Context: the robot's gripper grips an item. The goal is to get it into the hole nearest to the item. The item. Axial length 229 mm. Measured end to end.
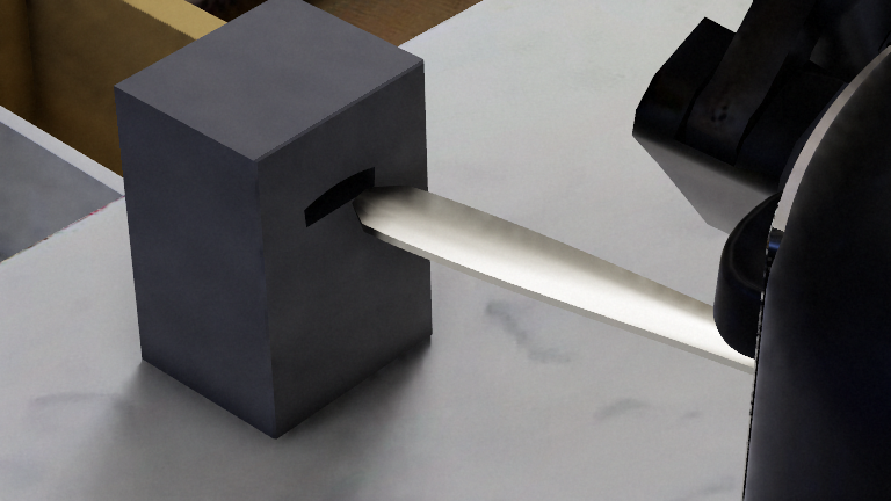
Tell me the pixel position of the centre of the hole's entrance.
(340, 194)
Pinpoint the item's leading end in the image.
(360, 197)
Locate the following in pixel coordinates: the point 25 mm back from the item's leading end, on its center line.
(463, 236)
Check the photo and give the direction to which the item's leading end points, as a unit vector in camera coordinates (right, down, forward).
[-0.83, -0.32, 0.45]
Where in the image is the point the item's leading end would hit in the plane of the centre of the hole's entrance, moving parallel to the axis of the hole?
(348, 190)
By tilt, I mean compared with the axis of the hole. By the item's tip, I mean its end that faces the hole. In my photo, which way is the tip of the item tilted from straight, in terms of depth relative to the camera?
Toward the camera
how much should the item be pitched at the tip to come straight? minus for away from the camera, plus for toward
-7°
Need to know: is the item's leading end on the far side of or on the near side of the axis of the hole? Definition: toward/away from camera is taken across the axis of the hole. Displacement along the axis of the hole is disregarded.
far side
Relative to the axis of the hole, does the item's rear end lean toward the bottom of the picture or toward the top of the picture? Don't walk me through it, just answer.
up
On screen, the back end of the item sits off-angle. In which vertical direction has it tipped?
Up
